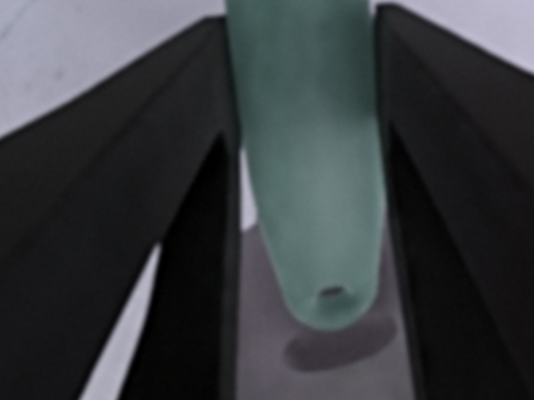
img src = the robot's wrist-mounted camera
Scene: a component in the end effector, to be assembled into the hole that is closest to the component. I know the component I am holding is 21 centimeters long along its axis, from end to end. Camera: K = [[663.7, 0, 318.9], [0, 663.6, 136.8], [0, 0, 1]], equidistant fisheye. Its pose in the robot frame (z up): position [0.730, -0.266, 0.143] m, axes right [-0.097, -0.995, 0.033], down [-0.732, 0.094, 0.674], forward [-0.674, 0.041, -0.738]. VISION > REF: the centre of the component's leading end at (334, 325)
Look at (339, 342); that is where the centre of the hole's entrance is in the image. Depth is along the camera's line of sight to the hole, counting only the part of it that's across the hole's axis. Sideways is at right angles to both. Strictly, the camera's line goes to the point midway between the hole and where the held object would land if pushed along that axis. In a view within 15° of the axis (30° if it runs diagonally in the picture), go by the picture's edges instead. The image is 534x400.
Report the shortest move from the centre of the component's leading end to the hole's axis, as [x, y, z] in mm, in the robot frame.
[0.0, -0.1, 2.2]
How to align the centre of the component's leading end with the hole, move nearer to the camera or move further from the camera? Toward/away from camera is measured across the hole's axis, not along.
Nearer
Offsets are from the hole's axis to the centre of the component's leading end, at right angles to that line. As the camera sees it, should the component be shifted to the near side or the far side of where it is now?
the near side
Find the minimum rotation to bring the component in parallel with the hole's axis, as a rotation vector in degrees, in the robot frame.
[2, -11, 10]
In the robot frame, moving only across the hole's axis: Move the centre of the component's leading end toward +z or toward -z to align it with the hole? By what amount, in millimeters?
+z, 2.2 mm
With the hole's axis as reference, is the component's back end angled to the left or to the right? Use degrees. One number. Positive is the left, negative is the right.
-13
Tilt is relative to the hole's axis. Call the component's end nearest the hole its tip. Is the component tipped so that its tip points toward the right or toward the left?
Its tip points toward the left.
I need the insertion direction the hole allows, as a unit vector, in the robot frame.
[-0.99, -0.17, 0.00]
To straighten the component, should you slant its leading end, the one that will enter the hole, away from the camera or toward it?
away
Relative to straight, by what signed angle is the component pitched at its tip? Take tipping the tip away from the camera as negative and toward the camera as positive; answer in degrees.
+7°
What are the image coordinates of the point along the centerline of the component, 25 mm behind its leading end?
(321, 205)
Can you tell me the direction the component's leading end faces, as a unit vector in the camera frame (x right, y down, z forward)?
[0.09, 0.85, 0.52]
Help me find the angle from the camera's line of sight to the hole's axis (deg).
32 deg
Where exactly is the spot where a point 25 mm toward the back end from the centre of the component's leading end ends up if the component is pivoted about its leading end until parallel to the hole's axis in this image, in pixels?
(289, 234)
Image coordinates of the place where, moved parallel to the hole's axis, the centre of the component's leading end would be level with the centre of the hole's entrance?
(338, 331)
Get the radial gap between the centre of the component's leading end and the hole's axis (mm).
2.2 mm
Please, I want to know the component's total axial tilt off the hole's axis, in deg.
15 deg
